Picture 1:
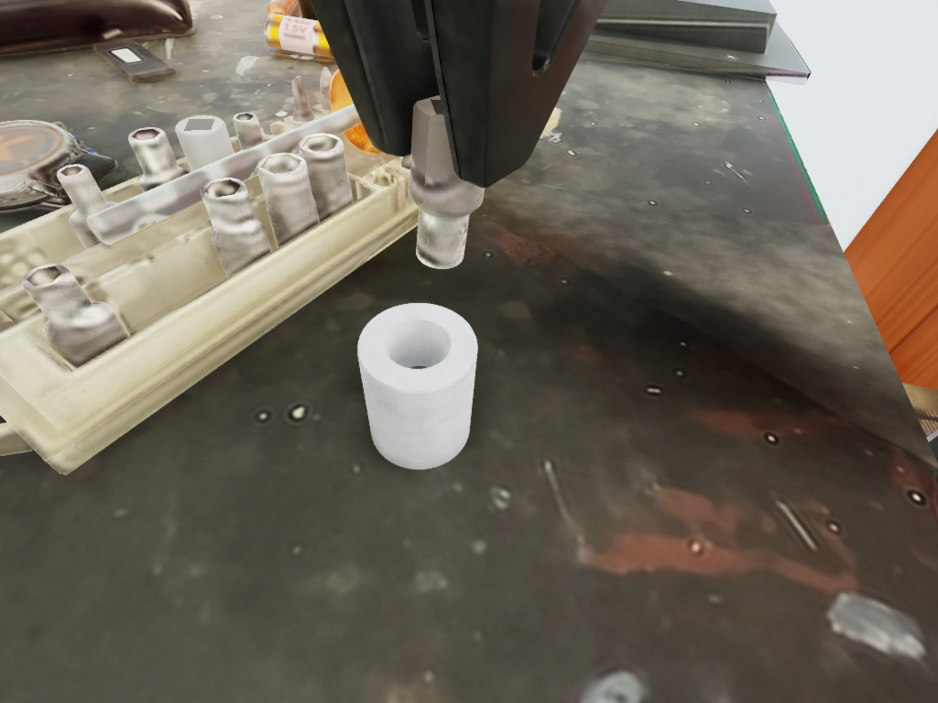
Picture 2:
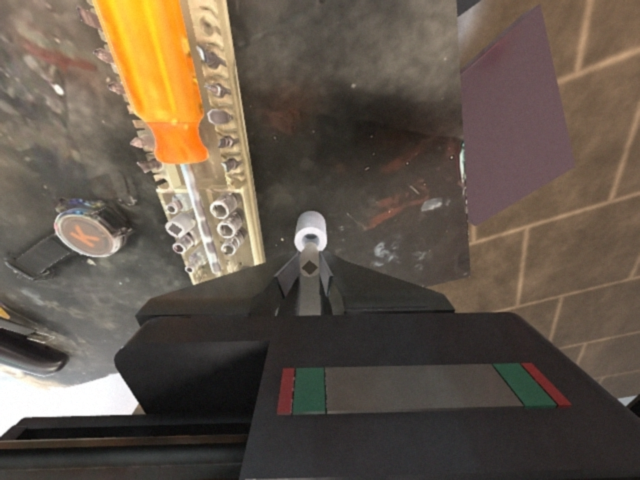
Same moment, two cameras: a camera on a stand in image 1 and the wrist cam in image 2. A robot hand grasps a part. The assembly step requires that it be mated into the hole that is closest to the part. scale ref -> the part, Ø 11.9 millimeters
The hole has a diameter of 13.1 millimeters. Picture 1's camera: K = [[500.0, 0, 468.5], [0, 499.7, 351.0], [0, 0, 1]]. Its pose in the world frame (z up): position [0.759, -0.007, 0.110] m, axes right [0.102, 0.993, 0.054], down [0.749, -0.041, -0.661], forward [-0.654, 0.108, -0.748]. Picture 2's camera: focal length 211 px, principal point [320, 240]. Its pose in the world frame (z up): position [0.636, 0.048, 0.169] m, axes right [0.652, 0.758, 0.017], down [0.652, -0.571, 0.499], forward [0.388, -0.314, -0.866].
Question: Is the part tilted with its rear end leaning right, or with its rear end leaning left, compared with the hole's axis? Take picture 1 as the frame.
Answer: right
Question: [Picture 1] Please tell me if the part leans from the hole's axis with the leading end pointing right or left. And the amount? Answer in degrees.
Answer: 4.7 degrees left
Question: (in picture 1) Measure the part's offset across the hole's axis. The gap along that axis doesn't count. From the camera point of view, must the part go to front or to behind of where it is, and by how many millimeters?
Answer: To front, 4.3 mm
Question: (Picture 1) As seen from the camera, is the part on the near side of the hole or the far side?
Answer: far
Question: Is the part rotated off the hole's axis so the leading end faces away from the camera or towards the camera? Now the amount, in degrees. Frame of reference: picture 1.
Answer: 5.5 degrees towards
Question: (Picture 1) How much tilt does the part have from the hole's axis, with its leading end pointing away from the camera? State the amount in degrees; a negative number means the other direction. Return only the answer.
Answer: -5.5
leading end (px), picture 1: [439, 256]
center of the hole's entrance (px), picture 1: [418, 343]
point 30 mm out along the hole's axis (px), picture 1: [413, 211]
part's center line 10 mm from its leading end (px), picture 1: [445, 204]
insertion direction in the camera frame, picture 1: [-0.05, 0.66, 0.75]
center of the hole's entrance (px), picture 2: [310, 241]
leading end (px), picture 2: [310, 247]
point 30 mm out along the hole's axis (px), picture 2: [309, 266]
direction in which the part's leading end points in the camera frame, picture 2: [-0.02, -0.39, 0.92]
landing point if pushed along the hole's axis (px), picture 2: [311, 234]
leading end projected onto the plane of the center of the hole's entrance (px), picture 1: [438, 327]
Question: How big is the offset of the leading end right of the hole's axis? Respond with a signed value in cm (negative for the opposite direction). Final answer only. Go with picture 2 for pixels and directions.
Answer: 0.03
